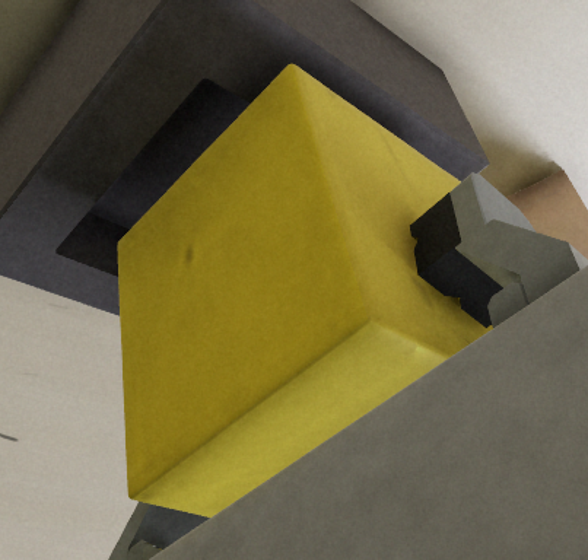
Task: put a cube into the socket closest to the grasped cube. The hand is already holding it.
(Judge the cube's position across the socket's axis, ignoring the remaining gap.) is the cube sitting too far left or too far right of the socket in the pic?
too far right

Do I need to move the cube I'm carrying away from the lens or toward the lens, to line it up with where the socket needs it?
I need to move it away from the lens.
